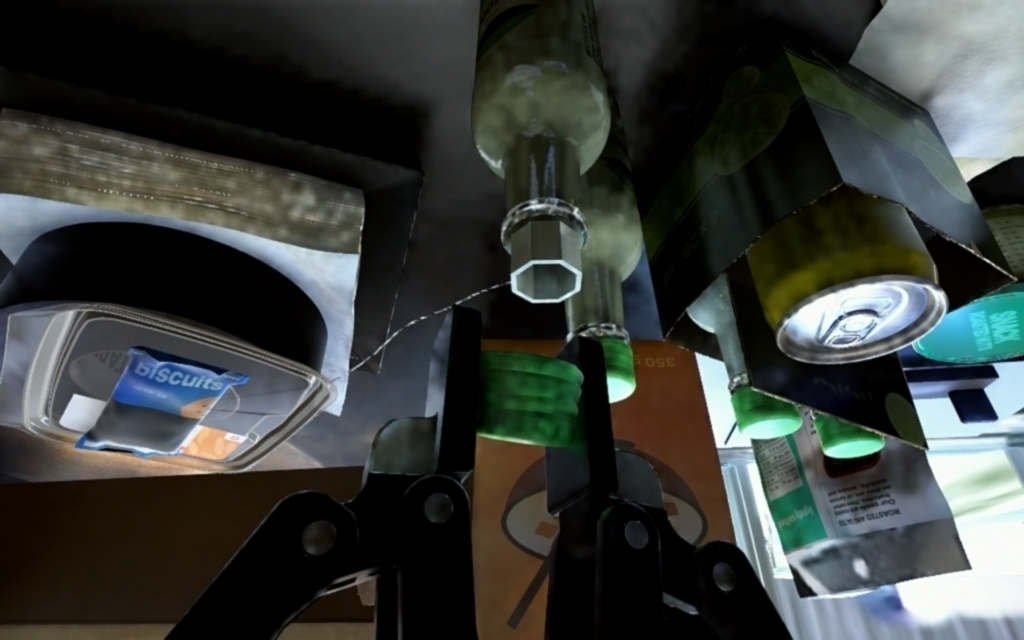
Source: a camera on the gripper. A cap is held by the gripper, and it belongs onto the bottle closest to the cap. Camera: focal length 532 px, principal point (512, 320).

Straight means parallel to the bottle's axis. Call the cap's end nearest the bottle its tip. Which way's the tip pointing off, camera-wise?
Toward the camera.

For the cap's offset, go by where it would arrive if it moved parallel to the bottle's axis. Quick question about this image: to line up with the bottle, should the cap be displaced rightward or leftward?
It should be displaced rightward.

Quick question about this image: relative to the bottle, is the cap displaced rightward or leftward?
It's displaced leftward.

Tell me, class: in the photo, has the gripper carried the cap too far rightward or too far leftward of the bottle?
It has carried it too far leftward.

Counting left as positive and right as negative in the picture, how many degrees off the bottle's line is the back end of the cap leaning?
9°

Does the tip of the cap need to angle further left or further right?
Further left

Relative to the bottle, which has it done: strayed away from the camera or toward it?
toward

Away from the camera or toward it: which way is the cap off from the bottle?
toward
